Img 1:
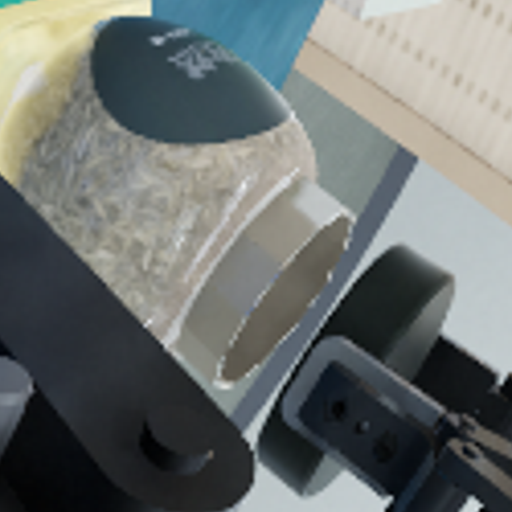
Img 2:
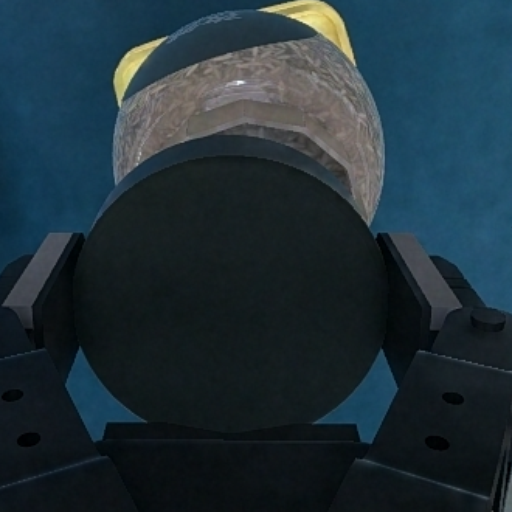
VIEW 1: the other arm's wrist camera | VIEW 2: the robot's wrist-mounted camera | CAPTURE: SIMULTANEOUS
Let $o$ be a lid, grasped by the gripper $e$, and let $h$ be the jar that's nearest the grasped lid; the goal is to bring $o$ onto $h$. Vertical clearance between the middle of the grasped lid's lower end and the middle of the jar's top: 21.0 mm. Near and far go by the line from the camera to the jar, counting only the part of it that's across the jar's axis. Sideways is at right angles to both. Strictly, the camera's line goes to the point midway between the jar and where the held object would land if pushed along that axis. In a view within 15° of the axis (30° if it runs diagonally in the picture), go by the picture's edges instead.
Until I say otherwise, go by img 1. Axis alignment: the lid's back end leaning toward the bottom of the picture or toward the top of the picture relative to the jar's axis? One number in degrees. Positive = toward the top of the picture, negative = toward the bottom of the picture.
+5
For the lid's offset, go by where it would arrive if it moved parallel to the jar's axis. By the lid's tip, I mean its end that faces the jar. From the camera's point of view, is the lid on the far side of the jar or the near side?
The near side
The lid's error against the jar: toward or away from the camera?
Toward
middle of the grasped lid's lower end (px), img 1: (331, 352)
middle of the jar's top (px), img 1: (288, 301)
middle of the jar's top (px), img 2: (253, 225)
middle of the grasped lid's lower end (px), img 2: (229, 270)
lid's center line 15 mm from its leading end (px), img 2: (229, 301)
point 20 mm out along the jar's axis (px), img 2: (256, 265)
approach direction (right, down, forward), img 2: [0.02, -0.38, 0.93]
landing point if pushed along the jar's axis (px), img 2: (229, 228)
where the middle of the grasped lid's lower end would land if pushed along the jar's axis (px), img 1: (279, 305)
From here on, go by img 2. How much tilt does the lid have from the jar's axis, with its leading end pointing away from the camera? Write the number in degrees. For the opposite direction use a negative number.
+5
